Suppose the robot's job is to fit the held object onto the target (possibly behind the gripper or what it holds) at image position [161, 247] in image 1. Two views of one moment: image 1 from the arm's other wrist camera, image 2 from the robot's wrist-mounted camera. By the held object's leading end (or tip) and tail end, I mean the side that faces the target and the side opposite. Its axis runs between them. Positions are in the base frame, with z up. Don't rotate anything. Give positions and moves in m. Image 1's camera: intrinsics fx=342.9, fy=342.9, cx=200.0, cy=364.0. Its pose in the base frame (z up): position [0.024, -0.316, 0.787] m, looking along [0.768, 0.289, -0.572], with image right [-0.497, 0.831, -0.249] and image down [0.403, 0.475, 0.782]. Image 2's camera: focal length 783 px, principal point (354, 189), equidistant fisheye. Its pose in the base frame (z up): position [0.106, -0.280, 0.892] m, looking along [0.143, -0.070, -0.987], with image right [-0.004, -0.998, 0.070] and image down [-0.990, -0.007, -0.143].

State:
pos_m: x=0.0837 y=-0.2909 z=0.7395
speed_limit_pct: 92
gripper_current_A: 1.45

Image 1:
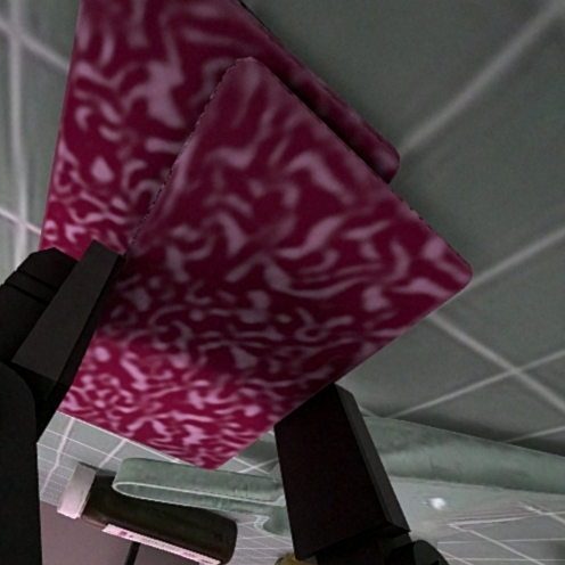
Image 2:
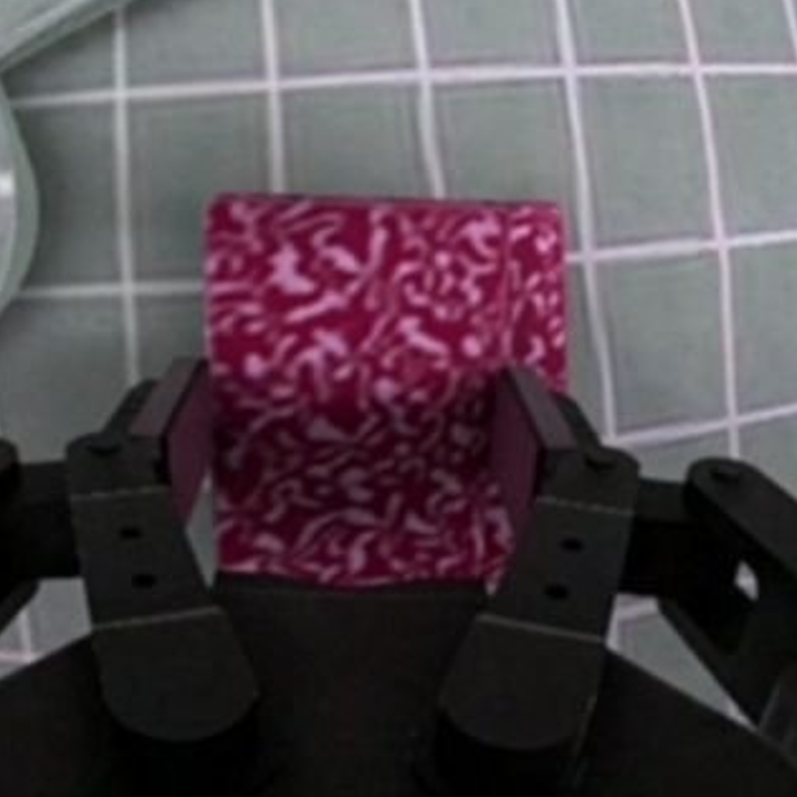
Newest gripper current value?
1.45 A

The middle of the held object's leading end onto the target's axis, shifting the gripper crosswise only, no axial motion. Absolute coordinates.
x=0.0833 y=-0.3132 z=0.7395

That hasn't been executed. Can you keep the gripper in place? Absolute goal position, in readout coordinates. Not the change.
x=0.0837 y=-0.2909 z=0.7395
